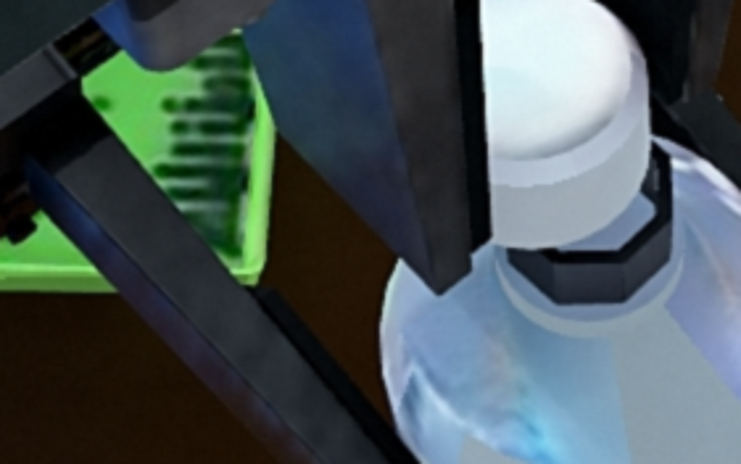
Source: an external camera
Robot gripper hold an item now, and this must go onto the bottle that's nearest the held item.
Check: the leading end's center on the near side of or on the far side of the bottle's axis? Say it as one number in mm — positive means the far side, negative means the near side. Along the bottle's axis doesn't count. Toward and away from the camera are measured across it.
3.0
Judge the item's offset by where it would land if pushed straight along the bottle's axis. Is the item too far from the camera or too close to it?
Too far from the camera, by 3.0 mm.
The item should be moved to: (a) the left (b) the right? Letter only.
b
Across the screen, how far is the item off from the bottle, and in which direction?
5.1 mm to the left
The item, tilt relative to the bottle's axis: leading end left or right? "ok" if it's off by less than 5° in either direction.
ok
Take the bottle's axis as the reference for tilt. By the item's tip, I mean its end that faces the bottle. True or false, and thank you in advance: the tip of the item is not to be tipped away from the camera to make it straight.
False
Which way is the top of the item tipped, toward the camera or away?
away
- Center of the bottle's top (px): (588, 188)
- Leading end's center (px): (534, 149)
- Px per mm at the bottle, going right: 10.5
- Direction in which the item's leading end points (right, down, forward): [0.04, 0.51, 0.86]
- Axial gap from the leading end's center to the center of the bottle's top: 2.6 mm
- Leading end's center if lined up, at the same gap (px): (589, 175)
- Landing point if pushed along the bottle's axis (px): (534, 161)
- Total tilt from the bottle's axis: 5°
